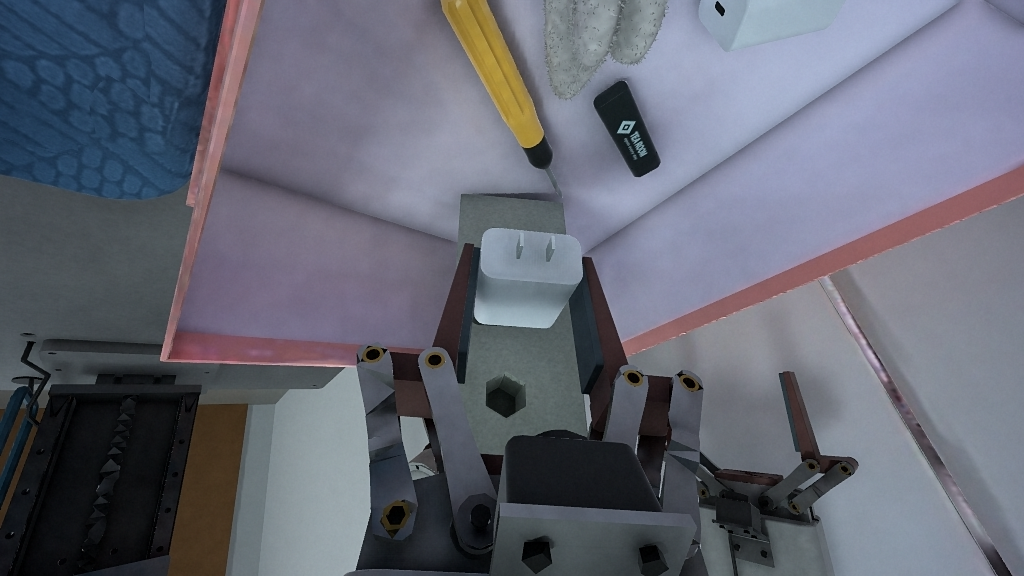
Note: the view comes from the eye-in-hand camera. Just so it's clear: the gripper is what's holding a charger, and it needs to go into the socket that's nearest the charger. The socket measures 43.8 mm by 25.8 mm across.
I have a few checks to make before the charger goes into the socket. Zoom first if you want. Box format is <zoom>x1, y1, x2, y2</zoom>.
<zoom>410, 220, 620, 430</zoom>
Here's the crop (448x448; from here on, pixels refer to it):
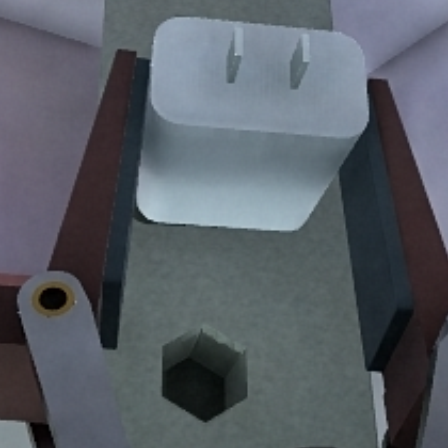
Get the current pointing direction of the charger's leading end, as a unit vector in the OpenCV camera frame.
[-0.14, 0.46, 0.88]
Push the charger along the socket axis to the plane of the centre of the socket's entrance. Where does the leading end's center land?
(207, 229)
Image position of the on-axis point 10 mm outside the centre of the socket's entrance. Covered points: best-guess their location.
(208, 170)
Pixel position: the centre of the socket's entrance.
(203, 186)
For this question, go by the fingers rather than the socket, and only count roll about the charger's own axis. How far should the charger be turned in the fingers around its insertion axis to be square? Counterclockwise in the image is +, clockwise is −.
-2°
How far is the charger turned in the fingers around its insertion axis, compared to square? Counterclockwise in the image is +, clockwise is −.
2°
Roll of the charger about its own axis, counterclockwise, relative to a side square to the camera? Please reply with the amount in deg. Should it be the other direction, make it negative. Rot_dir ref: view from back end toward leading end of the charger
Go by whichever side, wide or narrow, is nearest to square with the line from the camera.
17
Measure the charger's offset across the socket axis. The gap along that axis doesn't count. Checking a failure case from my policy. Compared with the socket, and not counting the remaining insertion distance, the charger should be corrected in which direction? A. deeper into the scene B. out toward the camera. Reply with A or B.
A
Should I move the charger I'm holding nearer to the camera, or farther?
I should move it farther.
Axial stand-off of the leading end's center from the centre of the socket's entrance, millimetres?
30.2 mm
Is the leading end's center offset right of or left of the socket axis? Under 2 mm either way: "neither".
Right
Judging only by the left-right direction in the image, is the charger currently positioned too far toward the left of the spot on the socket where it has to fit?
No
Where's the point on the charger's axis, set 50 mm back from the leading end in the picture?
(261, 76)
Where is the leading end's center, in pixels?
(223, 182)
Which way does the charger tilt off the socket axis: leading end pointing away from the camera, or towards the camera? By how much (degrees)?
Away, 1°
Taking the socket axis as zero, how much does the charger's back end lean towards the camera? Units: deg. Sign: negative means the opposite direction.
1
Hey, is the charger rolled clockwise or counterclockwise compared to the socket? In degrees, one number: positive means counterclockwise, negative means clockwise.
-2
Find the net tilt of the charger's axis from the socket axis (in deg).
1°
